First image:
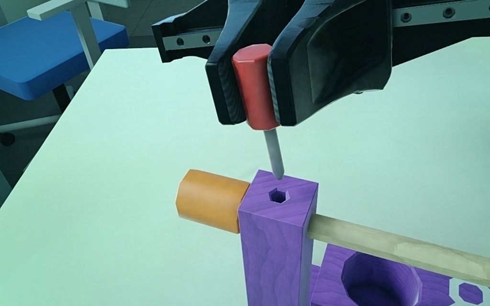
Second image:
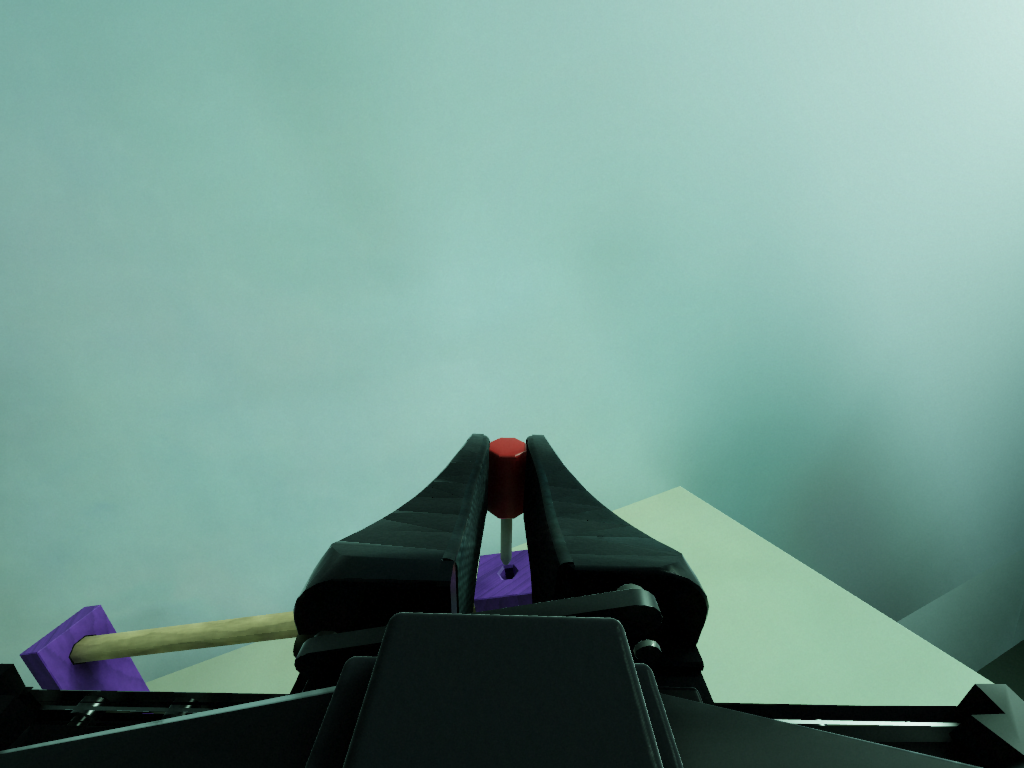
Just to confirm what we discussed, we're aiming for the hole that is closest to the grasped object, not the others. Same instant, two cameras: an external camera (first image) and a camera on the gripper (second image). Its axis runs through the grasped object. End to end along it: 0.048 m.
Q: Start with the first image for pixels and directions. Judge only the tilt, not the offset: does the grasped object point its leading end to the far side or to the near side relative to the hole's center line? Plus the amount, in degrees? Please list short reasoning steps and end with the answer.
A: If it were straight, the grasped object would be seen about 45° from end-on
It's seen about 53° from end-on
Its back end leans 53 - 45 = 8° to the far side, so its leading end points to the near side
=> 8 degrees to the near side
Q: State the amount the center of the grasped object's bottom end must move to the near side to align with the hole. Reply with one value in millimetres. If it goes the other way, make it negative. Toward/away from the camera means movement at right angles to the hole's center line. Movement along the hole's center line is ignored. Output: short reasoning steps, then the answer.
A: The first image: leading end at [279, 178], hole at [279, 195]
The second image: leading end at [505, 563], hole at [507, 571]
Let g be the gap along the axis, d the offset away from the first image's camera, and s the offset to the right in the first image
s ≈ 0.3 mm
In the first image it looks 6.0 mm out along the axis: 0.68 g + 0.73 d = 6.0
In the second image it looks 2.9 mm out along the axis: 0.75 g - 0.65 d - 0.08 s = 2.9
Solving: g = 6.1 mm, d = 2.5 mm
=> 2.5
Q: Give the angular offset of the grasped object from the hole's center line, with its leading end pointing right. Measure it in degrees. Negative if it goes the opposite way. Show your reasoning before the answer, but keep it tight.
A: Leading end at [279, 178]
30 mm back along its center line: [264, 105]
If it were straight, that would be at [279, 109]
The difference has a component of 15.5 px left
At about 3.2 px/mm, that's 15.5 / 3.2 = 4.8 mm
Its back end leans asin(4.8 / 30) = 9° that way, so its leading end points right
=> 9
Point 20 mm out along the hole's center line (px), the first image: [278, 154]
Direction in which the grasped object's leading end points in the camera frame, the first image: [0.21, 0.81, 0.54]
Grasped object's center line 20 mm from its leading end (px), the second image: [506, 517]
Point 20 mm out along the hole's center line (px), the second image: [498, 526]
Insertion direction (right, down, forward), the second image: [0.17, 0.95, 0.25]
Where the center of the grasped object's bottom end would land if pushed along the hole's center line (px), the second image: [508, 576]
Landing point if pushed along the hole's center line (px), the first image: [279, 190]
